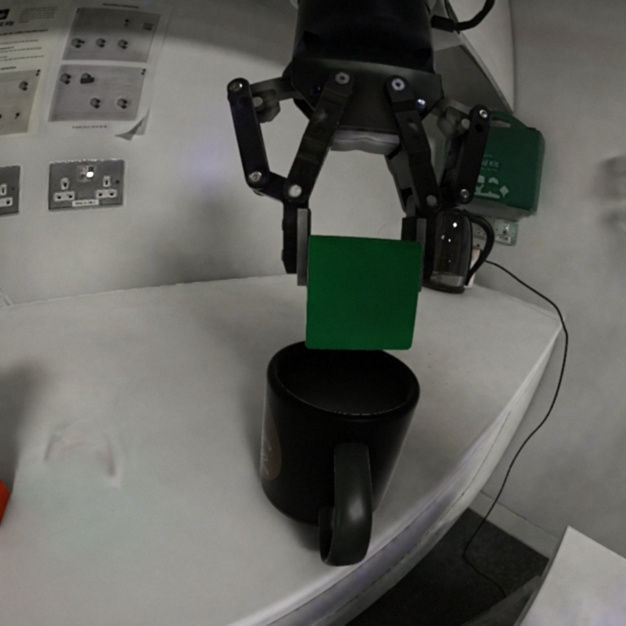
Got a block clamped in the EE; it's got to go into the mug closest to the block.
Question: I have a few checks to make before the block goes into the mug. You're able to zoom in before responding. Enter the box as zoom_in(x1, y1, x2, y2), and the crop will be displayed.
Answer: zoom_in(190, 170, 480, 460)
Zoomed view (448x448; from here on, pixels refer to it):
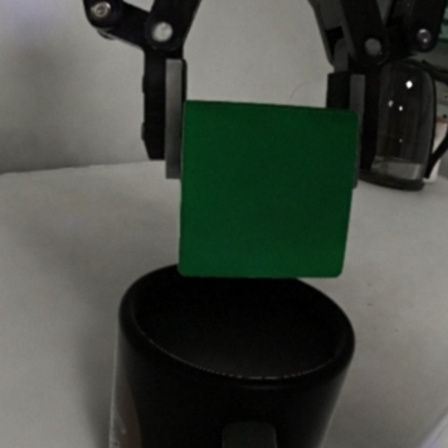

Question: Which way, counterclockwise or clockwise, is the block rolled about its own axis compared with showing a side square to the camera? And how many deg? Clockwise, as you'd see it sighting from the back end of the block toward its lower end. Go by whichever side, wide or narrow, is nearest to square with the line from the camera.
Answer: counterclockwise, 10°

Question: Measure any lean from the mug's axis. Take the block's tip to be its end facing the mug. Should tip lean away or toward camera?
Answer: away

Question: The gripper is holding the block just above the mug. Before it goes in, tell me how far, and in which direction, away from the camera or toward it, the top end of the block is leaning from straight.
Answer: 4 degrees, away from the camera

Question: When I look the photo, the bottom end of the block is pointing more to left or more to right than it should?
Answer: right

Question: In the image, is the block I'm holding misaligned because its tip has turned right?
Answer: Yes

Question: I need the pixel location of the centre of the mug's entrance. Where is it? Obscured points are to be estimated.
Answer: (240, 309)

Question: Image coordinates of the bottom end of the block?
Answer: (250, 252)

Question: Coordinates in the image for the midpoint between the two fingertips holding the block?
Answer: (256, 189)

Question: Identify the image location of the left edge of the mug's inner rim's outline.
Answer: (135, 289)

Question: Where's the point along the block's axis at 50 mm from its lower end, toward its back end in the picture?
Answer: (260, 103)

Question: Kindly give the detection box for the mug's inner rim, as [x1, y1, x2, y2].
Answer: [131, 263, 344, 376]

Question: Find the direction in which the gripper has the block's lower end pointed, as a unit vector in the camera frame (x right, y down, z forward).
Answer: [-0.04, 0.97, 0.25]

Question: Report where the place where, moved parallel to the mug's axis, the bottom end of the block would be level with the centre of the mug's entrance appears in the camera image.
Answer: (240, 310)

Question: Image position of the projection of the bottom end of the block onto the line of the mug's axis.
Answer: (250, 252)

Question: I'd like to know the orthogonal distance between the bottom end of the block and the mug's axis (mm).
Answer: 0.4 mm
